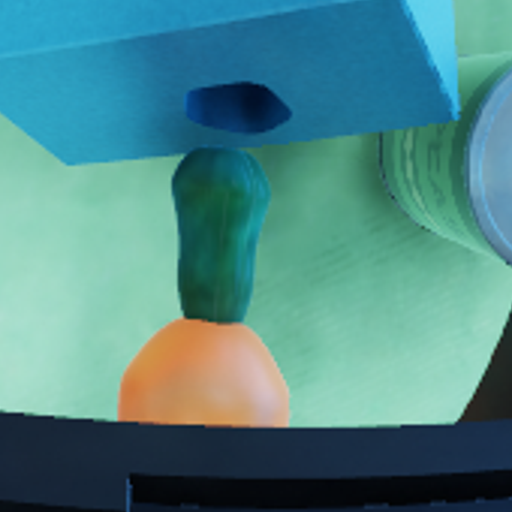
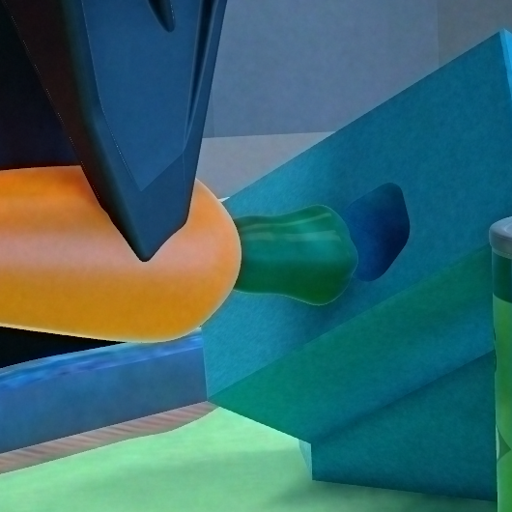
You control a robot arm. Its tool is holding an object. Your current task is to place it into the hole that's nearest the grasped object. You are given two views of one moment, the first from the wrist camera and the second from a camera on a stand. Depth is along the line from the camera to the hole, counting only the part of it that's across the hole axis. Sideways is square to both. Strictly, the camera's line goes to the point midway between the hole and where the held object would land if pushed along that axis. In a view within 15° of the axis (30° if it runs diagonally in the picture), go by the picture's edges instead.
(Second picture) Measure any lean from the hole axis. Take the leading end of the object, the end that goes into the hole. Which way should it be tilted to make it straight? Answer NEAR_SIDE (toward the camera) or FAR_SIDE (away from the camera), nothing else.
NEAR_SIDE

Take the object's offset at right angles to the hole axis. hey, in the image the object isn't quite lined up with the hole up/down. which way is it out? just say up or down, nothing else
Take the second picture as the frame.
down

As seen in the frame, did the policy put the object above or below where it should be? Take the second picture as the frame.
Below

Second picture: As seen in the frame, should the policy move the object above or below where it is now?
Above

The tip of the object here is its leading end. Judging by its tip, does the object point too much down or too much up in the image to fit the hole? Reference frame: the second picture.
up

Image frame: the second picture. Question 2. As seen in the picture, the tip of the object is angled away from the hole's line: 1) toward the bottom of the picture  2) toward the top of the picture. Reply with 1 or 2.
2
